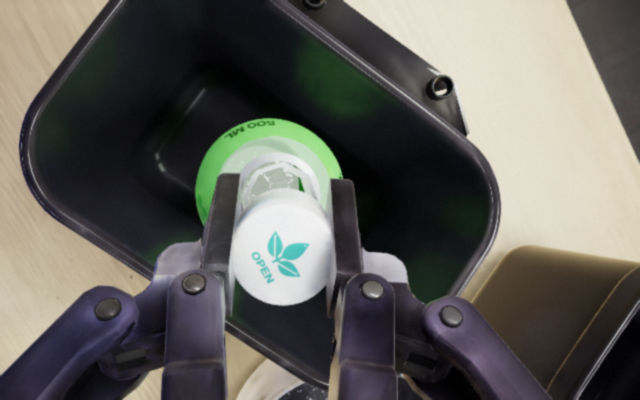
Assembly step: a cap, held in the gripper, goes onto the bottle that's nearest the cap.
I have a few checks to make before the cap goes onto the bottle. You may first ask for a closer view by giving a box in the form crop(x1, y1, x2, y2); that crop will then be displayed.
crop(160, 150, 390, 380)
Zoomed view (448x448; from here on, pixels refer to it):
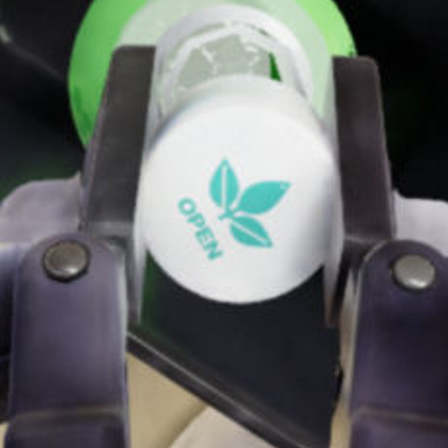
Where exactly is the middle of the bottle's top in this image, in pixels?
(235, 95)
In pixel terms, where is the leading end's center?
(241, 164)
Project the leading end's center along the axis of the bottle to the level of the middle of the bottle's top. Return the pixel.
(237, 158)
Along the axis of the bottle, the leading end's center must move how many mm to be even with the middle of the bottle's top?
Unclear from nearly end-on: about 2 to 20 mm. A side view would help.
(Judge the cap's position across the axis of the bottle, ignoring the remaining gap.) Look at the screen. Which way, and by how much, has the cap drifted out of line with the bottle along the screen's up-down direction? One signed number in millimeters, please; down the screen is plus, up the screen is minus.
+10.6 mm
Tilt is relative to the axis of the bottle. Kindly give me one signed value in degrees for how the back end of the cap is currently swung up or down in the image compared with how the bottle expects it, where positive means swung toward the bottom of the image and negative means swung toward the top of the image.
+10°
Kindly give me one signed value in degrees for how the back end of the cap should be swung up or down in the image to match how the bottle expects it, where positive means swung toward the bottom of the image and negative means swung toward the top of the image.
-10°
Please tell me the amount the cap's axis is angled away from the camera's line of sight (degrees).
17
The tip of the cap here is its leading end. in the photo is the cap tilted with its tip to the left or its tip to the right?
right
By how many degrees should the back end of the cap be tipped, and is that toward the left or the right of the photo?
4°, toward the right.
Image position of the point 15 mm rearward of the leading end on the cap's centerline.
(241, 194)
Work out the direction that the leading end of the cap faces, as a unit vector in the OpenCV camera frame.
[-0.07, -0.23, 0.97]
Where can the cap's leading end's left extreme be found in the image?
(147, 163)
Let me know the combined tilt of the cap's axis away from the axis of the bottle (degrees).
11
